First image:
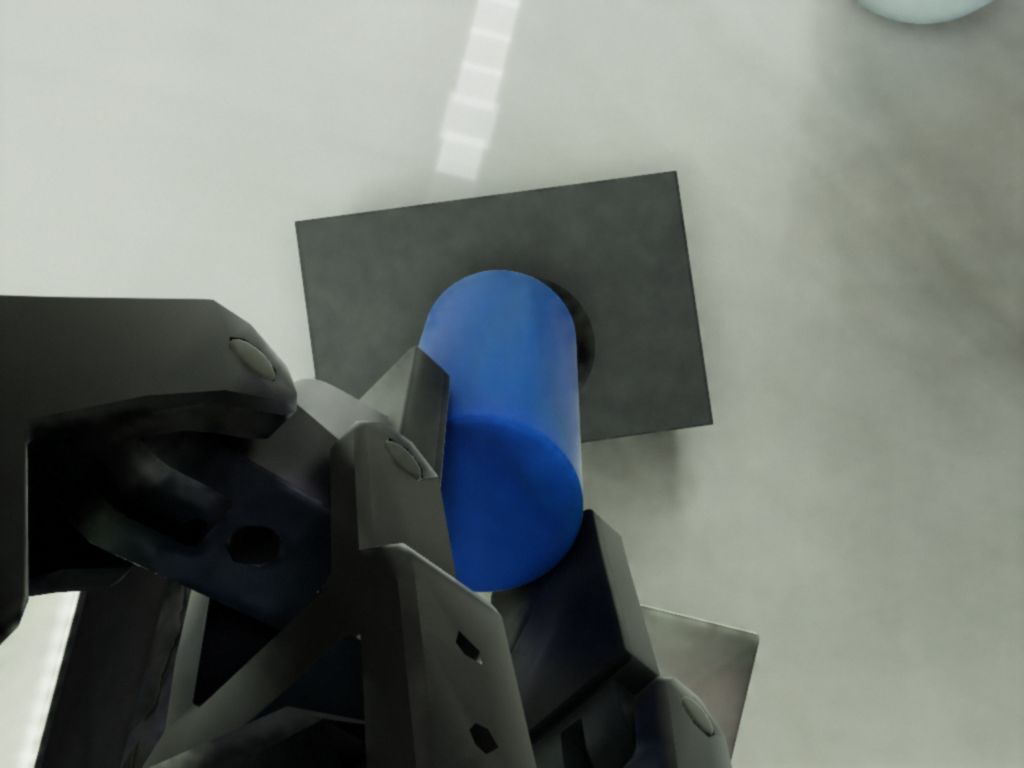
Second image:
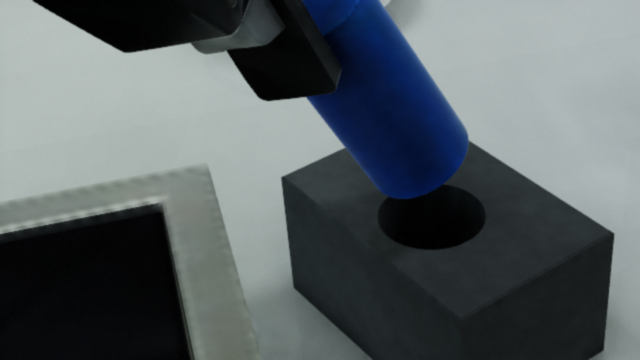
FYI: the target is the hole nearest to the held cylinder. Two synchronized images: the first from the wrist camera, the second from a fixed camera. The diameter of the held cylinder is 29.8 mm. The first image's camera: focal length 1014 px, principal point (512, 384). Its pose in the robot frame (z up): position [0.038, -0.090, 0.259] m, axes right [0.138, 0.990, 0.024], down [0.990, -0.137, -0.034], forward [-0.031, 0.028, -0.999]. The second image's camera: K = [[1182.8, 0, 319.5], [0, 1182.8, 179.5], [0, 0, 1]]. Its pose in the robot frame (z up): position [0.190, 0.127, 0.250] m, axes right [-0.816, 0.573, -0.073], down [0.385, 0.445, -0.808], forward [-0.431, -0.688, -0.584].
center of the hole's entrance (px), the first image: (522, 347)
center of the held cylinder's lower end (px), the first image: (499, 341)
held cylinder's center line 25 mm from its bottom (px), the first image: (493, 397)
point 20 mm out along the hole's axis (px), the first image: (526, 340)
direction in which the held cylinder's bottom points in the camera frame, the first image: [0.03, -0.43, 0.90]
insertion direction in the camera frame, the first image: [-0.02, 0.03, 1.00]
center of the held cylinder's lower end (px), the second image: (420, 156)
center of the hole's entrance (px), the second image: (431, 215)
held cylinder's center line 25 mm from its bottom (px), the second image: (378, 99)
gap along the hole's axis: 17.2 mm
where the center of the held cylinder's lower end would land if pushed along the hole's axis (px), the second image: (421, 206)
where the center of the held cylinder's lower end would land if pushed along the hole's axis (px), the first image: (498, 347)
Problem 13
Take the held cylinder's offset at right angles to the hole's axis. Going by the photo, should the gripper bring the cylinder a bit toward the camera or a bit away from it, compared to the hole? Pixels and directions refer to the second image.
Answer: A bit toward the camera, 4.4 mm.
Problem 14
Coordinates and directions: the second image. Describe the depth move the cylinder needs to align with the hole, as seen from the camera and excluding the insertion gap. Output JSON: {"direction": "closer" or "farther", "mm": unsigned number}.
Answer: {"direction": "closer", "mm": 4.4}
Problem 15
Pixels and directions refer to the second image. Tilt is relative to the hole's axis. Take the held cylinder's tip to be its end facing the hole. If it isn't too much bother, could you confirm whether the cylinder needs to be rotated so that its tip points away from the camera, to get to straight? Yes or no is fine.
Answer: No
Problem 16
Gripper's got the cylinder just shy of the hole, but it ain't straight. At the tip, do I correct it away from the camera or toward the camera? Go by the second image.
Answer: Toward
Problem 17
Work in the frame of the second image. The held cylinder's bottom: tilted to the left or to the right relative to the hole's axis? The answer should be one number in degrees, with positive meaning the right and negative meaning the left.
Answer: +25
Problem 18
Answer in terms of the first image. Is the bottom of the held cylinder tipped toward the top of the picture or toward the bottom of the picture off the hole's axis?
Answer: up
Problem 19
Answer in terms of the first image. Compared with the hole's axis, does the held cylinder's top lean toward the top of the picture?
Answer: no
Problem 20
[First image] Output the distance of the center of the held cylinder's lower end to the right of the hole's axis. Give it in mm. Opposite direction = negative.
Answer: -5.1
